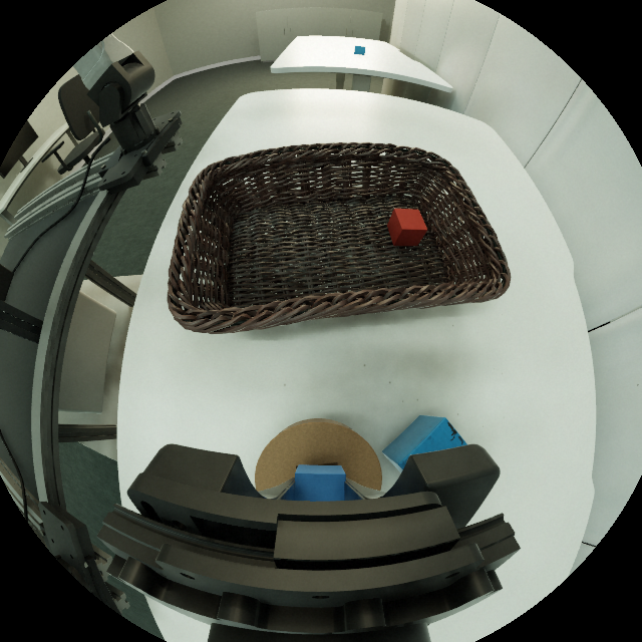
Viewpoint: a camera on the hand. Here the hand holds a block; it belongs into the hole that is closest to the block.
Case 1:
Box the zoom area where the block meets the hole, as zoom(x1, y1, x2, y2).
zoom(260, 410, 370, 520)
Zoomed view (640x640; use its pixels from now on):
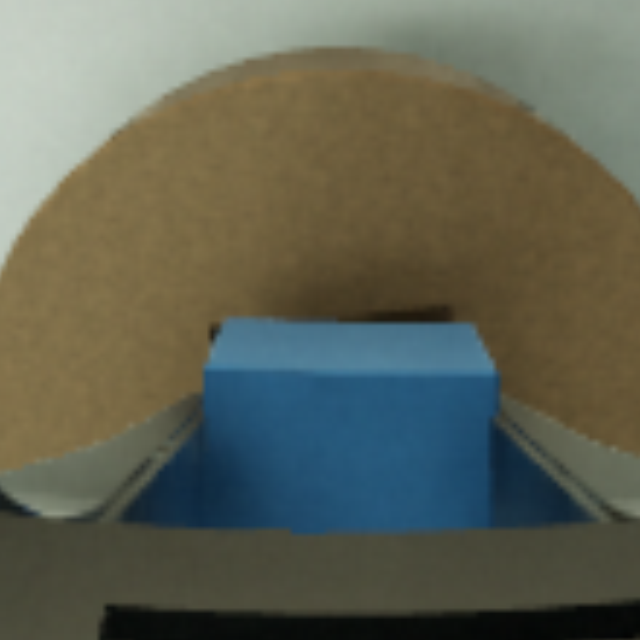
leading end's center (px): (345, 436)
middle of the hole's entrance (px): (340, 426)
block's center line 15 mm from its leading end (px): (347, 471)
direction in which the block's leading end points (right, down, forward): [-0.02, 0.39, 0.92]
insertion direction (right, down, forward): [-0.02, 0.31, 0.95]
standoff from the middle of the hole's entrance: 12.7 mm
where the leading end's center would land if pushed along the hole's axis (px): (344, 404)
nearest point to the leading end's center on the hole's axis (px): (341, 460)

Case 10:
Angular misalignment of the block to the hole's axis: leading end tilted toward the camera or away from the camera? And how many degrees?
4.8° away

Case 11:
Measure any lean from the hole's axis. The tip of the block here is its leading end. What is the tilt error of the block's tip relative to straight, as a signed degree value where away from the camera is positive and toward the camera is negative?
+4.8°

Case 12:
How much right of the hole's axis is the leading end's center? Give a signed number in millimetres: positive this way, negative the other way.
0.6

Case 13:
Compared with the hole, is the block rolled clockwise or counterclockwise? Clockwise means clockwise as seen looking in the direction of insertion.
clockwise

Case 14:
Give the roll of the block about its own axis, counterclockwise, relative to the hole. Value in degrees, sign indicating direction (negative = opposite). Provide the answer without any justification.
-6.8

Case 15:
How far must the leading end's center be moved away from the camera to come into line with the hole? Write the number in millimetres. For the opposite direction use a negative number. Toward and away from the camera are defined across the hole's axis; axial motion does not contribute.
3.2

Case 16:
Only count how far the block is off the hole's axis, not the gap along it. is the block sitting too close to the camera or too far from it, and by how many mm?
too close to the camera, 3.2 mm
